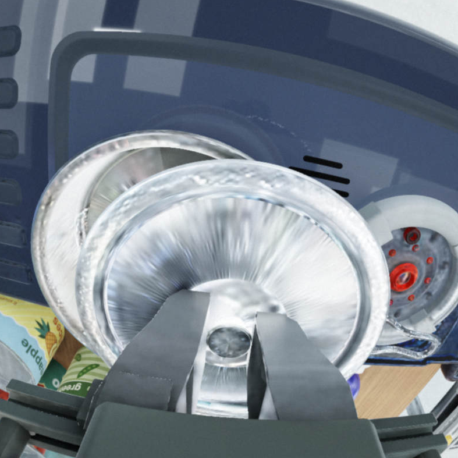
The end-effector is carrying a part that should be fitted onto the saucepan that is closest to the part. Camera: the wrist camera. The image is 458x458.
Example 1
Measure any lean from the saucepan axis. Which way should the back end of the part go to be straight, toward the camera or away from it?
Away from the camera, by 3°.
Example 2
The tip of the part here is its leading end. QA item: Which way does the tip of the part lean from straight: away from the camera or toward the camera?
The tip leans 3° away from the camera.
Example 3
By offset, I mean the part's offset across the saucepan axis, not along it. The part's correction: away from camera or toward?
Toward the camera.
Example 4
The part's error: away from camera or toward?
Away from the camera.
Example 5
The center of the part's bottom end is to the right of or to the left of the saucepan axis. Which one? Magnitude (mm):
Right, 23 mm
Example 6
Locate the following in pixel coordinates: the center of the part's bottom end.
[230, 320]
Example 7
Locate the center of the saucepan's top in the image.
[163, 287]
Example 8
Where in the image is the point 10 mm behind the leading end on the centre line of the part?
[229, 341]
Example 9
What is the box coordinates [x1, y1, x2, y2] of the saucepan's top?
[29, 130, 319, 384]
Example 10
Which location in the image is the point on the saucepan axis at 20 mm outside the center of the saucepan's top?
[148, 330]
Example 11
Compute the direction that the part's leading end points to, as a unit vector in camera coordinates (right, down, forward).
[0.05, -0.44, 0.90]
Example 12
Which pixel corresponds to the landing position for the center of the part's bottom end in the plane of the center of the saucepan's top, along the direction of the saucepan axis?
[231, 308]
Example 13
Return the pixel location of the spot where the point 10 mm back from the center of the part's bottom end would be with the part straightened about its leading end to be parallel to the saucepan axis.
[228, 342]
